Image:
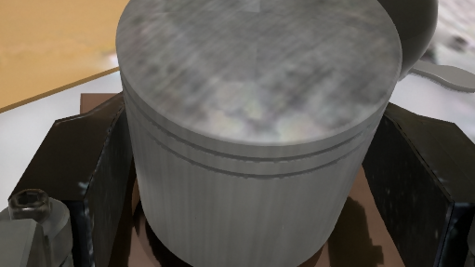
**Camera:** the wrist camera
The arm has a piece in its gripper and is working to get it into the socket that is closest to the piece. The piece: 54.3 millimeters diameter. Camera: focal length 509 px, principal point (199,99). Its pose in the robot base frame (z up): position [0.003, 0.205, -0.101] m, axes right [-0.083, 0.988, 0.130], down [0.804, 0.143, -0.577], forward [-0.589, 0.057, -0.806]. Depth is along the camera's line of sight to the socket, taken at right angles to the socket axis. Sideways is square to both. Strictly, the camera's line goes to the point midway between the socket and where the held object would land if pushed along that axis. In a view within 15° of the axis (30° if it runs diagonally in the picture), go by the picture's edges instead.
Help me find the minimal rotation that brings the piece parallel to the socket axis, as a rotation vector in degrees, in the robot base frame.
[-8, 5, 0]

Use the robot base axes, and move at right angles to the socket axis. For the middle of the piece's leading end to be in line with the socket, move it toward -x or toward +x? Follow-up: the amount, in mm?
2.7 mm +x

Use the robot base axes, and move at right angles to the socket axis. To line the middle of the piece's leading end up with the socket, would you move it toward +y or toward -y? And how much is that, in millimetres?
0.7 mm -y

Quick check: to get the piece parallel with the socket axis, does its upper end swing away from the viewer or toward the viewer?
toward

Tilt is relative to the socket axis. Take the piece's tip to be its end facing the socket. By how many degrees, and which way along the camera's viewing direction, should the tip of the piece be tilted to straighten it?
2° away from the camera

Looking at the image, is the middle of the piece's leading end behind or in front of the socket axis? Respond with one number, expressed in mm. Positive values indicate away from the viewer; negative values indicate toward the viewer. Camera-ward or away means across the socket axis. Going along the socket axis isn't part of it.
2.8

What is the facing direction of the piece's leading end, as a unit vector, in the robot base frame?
[0.08, 0.13, -0.99]

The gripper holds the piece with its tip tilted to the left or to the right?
The tip is tilted to the right.

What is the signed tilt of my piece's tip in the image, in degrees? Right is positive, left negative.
9°

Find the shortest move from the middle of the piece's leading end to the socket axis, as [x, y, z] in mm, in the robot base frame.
[2.7, -0.7, 0.0]
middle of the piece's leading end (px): (239,180)
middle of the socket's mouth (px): (231,202)
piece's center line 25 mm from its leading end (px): (246,123)
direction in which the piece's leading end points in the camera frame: [0.00, 0.66, 0.75]
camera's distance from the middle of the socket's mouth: 14.6 cm
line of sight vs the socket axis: 26 deg
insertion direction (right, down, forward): [-0.13, 0.58, 0.81]
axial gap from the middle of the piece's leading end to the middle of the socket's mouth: 8.4 mm
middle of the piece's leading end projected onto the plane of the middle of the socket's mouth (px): (234,194)
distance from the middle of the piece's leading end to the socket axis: 2.8 mm
